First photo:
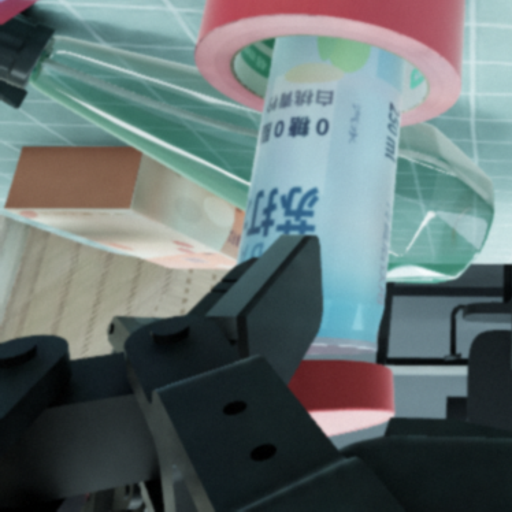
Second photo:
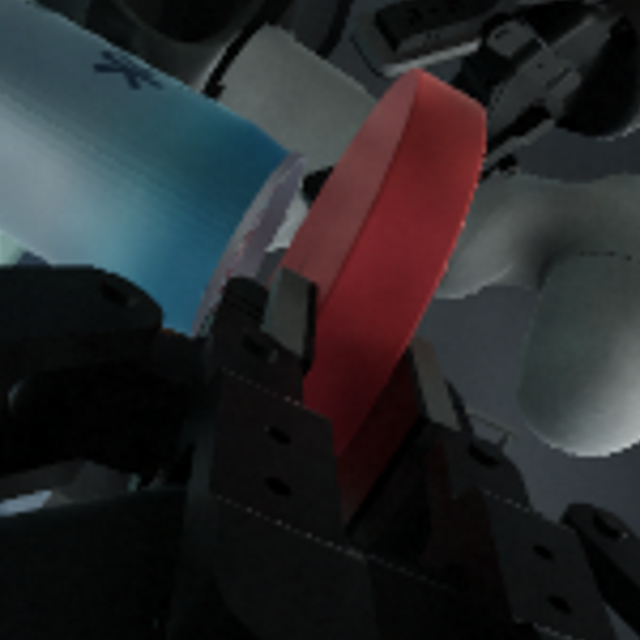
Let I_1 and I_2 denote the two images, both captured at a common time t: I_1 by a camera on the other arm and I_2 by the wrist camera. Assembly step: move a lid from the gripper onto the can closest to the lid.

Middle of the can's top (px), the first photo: (303, 349)
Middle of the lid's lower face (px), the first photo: (251, 389)
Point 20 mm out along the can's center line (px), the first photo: (295, 413)
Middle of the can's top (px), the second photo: (253, 252)
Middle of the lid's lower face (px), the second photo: (296, 276)
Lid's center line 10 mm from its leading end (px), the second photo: (339, 299)
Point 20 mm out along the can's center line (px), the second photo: (332, 295)
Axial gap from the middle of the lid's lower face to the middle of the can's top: 12.5 mm
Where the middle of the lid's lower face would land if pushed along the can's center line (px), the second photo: (241, 246)
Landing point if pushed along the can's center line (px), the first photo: (257, 351)
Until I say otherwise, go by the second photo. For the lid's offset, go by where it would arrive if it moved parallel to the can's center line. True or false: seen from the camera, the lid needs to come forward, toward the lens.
False
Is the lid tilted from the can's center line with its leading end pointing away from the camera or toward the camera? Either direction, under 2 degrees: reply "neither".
Toward
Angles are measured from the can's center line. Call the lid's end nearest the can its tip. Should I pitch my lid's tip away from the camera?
Yes.
